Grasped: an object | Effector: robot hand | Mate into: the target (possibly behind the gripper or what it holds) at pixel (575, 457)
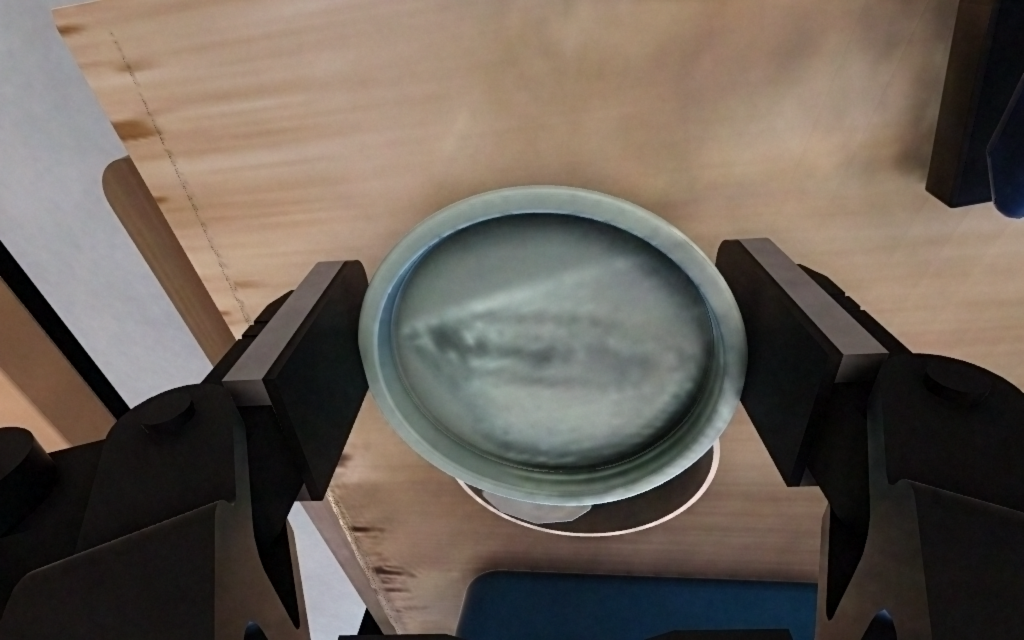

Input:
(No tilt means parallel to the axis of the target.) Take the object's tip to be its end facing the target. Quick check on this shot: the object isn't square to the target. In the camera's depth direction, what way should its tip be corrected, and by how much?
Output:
Toward the camera, 4°
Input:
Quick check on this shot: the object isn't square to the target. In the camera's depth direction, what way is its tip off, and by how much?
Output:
Away from the camera, 4°
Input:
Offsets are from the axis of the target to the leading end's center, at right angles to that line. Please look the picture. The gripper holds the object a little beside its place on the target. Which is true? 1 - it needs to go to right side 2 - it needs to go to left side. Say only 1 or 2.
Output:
1
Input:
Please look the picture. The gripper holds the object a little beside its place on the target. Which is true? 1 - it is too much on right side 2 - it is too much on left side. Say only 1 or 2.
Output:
2
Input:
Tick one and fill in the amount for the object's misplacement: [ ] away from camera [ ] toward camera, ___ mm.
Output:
Toward camera, 33 mm
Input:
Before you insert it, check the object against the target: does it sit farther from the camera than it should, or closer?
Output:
Closer
